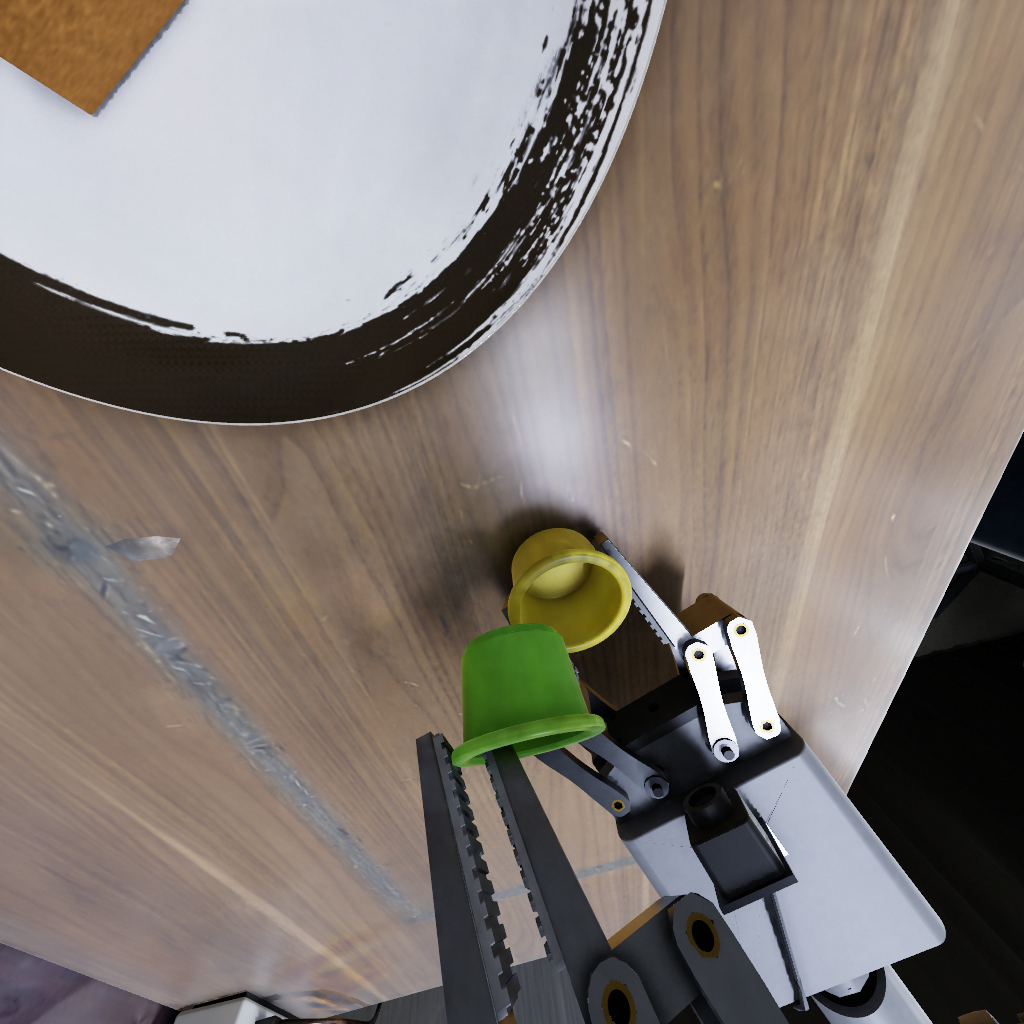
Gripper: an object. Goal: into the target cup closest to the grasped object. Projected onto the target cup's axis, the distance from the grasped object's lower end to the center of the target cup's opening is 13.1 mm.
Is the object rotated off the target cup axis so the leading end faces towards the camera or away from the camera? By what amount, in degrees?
towards, 24 degrees
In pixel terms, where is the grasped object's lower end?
(511, 643)
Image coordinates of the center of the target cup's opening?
(571, 607)
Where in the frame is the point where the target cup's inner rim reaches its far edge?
(580, 644)
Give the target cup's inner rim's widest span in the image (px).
106 px
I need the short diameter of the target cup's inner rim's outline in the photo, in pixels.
79 px
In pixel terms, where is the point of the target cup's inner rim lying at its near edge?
(561, 565)
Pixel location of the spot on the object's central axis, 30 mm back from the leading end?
(527, 733)
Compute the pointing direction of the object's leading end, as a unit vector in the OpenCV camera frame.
[-0.18, -0.74, 0.65]
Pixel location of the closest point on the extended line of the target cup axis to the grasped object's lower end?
(581, 629)
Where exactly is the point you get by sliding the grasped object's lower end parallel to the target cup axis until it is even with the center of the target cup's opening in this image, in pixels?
(507, 619)
